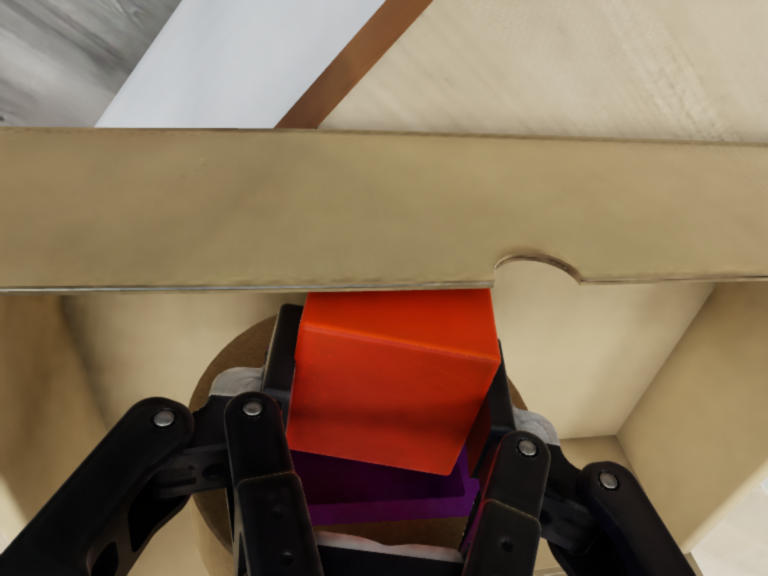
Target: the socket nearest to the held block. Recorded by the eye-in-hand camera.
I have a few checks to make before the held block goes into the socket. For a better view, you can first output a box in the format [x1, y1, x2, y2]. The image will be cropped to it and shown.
[180, 196, 560, 576]
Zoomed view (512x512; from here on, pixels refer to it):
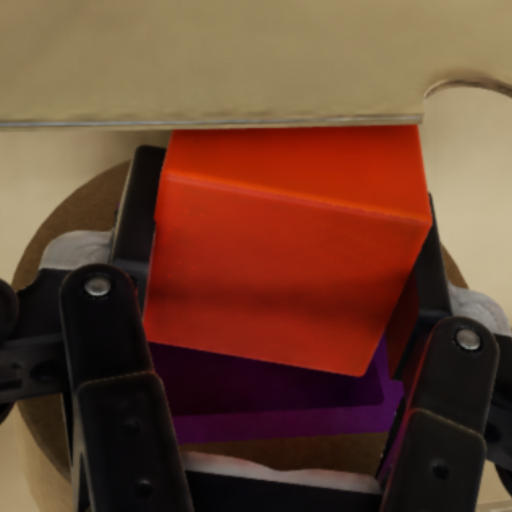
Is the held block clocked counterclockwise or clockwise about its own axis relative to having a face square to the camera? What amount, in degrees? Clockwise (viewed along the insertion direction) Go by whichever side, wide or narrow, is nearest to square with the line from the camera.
counterclockwise, 7°
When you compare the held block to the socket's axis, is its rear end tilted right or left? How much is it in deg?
right, 2°
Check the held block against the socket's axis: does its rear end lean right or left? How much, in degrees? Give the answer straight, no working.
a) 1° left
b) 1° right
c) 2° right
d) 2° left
c
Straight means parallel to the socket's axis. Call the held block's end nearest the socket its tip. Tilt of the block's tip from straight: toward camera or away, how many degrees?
Toward, 5°
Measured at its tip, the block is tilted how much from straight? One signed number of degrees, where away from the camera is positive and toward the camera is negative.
-5°
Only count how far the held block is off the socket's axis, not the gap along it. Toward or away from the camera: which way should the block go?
Toward the camera
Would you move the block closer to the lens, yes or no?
Yes
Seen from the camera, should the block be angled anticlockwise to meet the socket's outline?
Yes
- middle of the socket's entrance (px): (253, 304)
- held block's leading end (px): (259, 273)
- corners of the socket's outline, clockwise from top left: (139, 217), (338, 216), (385, 404), (142, 418)
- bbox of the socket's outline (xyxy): [139, 216, 385, 418]
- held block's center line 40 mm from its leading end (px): (292, 149)
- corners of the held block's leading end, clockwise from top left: (172, 183), (357, 217), (364, 381), (134, 342)
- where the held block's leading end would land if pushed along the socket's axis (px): (256, 286)
